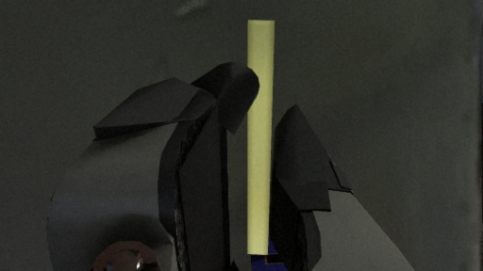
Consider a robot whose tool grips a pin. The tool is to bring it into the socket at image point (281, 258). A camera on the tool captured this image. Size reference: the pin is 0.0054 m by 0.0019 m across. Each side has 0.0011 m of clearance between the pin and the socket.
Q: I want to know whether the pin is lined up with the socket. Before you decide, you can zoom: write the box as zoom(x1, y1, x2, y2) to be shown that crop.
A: zoom(180, 101, 350, 271)
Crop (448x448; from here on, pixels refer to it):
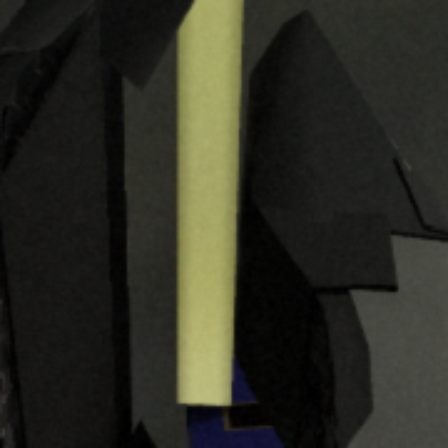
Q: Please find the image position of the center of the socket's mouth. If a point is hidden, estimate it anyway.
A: [266, 414]
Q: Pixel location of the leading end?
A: [204, 397]
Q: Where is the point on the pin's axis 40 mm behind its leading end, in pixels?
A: [209, 76]
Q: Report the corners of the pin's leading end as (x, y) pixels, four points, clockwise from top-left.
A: [178, 389], [231, 391], [231, 405], [178, 403]
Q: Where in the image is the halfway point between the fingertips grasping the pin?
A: [209, 84]
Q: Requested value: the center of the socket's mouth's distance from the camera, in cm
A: 15.5 cm
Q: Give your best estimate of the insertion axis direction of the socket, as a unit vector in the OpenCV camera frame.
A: [0.05, 0.93, 0.37]
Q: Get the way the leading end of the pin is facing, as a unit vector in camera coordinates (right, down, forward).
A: [0.01, 0.82, 0.57]
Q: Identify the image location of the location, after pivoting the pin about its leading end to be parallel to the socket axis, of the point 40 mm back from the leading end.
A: [186, 31]
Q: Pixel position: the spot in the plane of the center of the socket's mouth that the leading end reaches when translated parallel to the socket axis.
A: [205, 406]
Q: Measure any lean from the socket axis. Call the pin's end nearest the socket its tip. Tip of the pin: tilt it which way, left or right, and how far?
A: 3° to the right
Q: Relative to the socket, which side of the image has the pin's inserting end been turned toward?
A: Left
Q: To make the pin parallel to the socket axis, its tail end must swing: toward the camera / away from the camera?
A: away
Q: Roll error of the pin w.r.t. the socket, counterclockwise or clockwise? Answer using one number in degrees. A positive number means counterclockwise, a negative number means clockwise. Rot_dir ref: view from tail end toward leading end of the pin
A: -5
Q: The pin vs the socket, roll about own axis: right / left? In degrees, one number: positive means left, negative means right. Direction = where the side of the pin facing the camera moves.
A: 5
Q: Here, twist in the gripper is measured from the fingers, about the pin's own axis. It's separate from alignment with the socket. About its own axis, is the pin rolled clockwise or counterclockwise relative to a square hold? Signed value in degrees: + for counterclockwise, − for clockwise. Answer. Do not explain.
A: -2
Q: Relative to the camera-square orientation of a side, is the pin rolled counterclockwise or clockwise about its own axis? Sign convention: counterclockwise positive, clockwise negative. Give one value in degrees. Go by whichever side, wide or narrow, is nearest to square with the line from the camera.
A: -1
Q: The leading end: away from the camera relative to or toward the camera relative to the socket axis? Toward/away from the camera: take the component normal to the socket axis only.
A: away
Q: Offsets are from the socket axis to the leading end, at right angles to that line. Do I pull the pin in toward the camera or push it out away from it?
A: Pull it in toward the camera, 1.7 mm.
